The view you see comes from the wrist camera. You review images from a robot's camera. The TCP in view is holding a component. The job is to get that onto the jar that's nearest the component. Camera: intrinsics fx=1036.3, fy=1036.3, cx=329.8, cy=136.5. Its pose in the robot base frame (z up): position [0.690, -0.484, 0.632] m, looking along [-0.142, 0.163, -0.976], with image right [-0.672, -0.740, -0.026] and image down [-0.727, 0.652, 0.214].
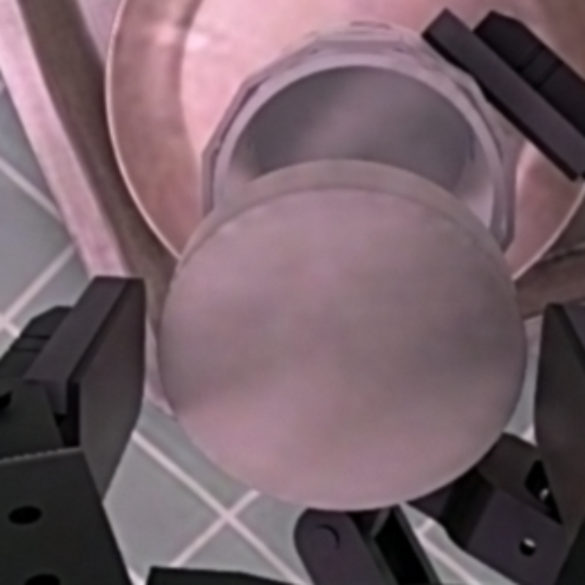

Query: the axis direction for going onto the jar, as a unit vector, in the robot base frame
[0.00, 0.00, -1.00]
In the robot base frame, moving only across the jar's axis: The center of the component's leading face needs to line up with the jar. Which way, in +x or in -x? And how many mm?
13 mm +x
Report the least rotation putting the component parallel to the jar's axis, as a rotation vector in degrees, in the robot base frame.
[6, 5, 0]
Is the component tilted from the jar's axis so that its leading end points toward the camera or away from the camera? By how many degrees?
8° toward
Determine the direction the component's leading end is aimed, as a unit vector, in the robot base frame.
[0.09, -0.10, -0.99]
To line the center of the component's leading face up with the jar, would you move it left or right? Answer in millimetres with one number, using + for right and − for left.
+1
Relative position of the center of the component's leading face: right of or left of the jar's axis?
left
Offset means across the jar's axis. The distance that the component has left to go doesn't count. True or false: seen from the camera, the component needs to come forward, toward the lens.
True
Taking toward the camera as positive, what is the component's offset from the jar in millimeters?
-18 mm
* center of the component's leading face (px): (353, 327)
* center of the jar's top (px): (358, 198)
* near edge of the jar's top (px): (359, 52)
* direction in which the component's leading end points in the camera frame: [0.04, -0.35, 0.94]
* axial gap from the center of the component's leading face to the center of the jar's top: 7 mm
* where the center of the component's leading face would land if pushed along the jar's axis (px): (353, 310)
